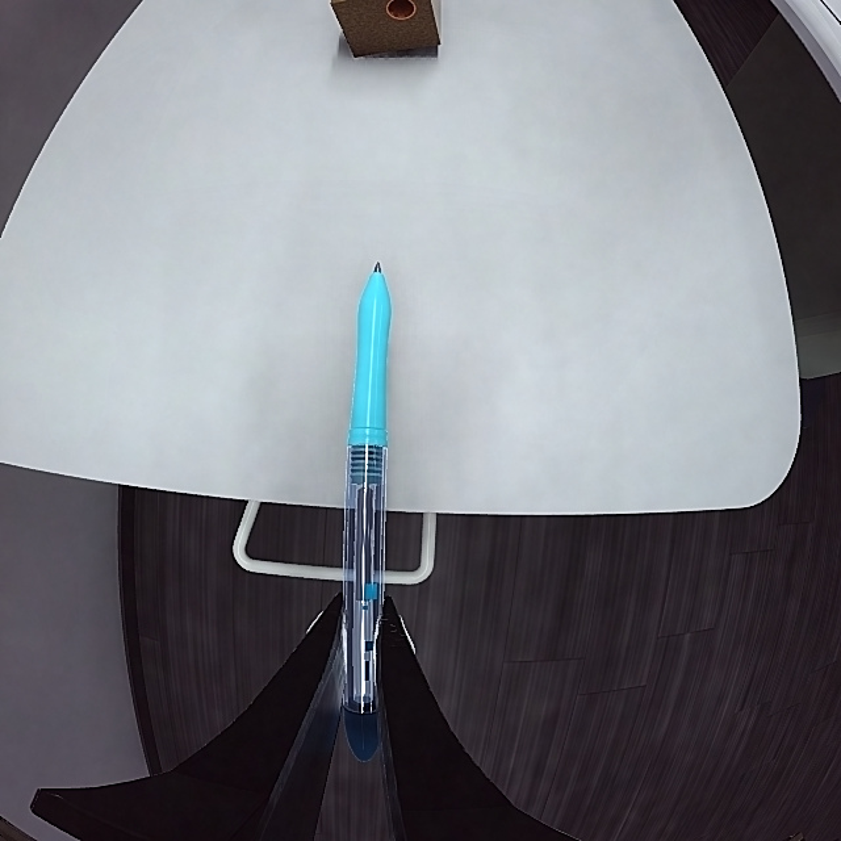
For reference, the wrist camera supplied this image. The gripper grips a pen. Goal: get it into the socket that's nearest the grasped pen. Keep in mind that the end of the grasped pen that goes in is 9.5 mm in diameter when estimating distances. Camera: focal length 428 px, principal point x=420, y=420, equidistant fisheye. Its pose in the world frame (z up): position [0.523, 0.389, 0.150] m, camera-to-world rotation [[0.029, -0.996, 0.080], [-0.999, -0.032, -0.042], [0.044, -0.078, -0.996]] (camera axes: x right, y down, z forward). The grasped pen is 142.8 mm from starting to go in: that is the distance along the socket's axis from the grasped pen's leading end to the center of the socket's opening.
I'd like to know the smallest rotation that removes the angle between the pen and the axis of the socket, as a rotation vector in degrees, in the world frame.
[0, -8, 0]
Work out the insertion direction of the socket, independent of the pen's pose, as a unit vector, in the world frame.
[1.00, 0.00, 0.00]
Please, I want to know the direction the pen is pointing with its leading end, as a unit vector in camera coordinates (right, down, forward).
[0.02, -0.98, 0.21]
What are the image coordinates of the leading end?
x=378, y=262
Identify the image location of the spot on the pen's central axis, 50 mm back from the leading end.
x=368, y=428
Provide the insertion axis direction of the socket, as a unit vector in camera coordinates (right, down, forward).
[0.03, -1.00, 0.08]
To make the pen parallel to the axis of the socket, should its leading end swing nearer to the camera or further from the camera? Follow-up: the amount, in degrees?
nearer, 8°
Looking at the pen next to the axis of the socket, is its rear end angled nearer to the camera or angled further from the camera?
nearer
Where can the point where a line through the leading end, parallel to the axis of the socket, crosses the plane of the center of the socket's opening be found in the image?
x=402, y=8
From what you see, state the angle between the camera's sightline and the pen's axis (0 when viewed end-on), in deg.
57°
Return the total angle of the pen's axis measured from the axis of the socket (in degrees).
8°
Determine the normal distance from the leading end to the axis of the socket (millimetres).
0.5 mm
